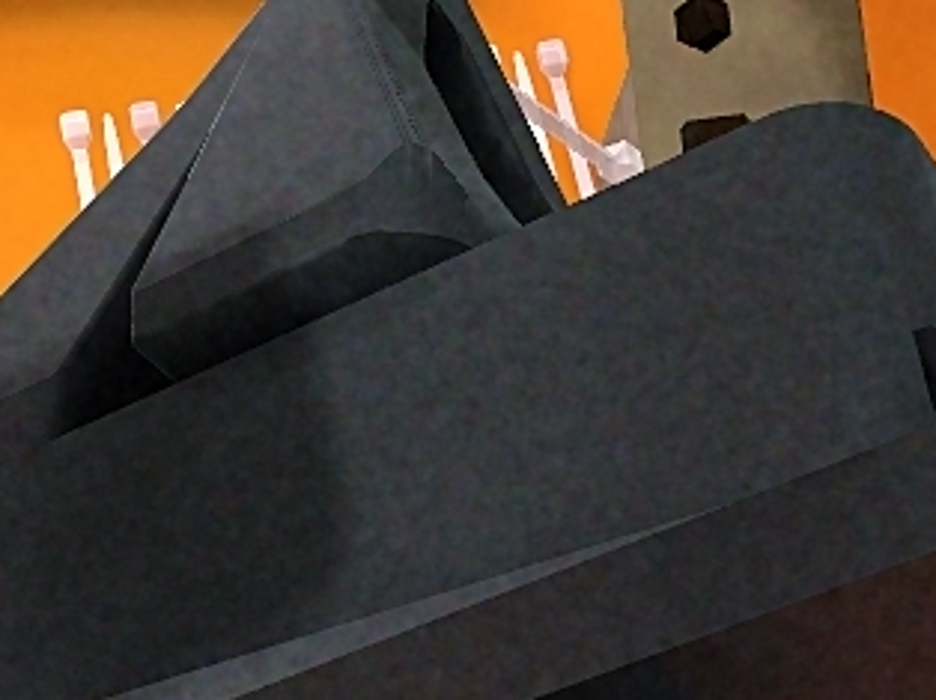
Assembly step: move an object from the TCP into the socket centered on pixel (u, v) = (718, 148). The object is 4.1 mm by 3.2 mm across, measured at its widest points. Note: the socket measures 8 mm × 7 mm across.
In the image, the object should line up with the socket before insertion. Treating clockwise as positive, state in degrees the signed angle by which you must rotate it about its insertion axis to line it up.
+10°
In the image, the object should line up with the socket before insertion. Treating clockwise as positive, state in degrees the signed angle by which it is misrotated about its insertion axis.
-10°
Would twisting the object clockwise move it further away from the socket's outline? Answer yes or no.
No
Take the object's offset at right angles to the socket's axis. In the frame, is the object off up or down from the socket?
down
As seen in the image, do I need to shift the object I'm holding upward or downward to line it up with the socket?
upward
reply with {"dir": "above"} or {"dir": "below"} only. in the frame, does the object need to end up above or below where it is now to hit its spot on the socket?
{"dir": "above"}
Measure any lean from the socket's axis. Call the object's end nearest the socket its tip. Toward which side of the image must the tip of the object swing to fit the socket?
Left
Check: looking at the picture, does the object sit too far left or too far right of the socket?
Too far left
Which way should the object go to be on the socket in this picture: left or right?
right
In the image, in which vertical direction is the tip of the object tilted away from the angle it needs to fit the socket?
Down
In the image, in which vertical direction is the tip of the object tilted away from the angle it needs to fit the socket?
Down
